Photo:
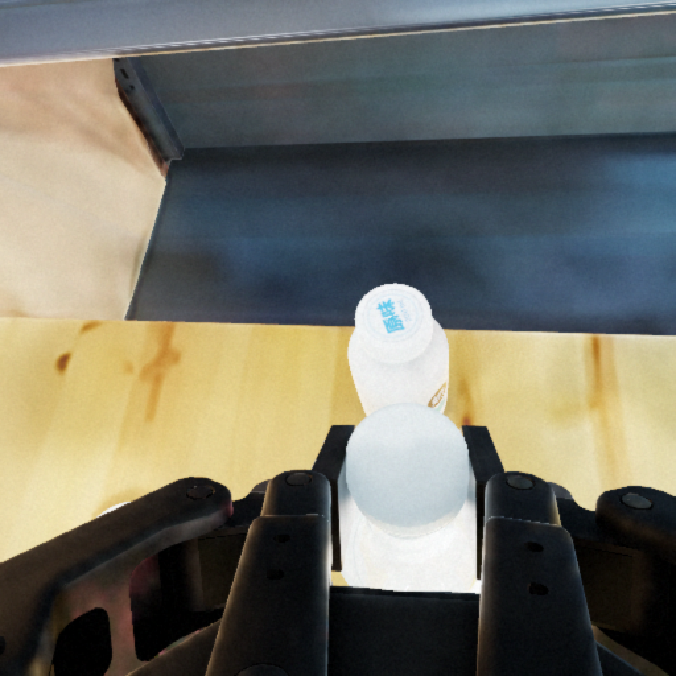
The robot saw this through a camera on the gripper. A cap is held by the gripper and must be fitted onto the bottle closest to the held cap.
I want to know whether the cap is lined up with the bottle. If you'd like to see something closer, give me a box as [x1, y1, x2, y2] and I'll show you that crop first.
[320, 390, 540, 610]
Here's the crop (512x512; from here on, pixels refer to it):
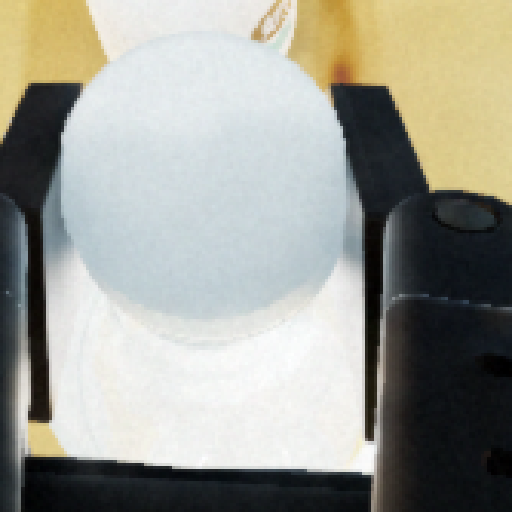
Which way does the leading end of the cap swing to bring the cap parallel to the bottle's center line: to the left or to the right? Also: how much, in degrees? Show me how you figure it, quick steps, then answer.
Leading end at [207, 200]
10 mm back along its center line: [202, 177]
If it were straight, that would be at [203, 178]
The difference has a component of 0.7 px to the left
At about 9.81 px/mm, that's 0.7 / 9.81 = 0.1 mm
Its top leans asin(0.1 / 10) = 1° that way, so its leading end points to the right
Answer: Left, 1°
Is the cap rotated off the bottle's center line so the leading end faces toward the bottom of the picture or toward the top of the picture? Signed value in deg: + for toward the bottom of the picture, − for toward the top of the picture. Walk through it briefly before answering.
Leading end at [207, 200]
10 mm back along its center line: [202, 177]
If it were straight, that would be at [203, 178]
The difference has a component of 1.6 px toward the top of the picture
At about 9.74 px/mm, that's 1.6 / 9.74 = 0.2 mm
Its top leans asin(0.2 / 10) = 1° that way, so its leading end points toward the bottom of the picture
Answer: +1
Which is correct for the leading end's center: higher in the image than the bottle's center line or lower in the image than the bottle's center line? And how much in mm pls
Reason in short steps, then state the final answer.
Leading end at [207, 200], bottle at [199, 255]
Gap along the axis ≈ 29.0 mm
Pushed straight on, it lands at [216, 250]
Its miss has a component of 5.0 px toward the top of the picture
Scale that way ≈ 7.94 px/mm
Offset = 5.0 / 7.94 = 0.6 mm
Answer: Higher, 0.6 mm
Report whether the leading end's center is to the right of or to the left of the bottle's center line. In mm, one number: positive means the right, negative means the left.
+2.3
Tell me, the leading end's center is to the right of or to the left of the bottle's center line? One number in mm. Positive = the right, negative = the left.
+2.3
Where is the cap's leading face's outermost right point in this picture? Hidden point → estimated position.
[347, 195]
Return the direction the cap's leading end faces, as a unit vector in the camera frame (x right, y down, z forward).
[0.16, 0.45, 0.88]
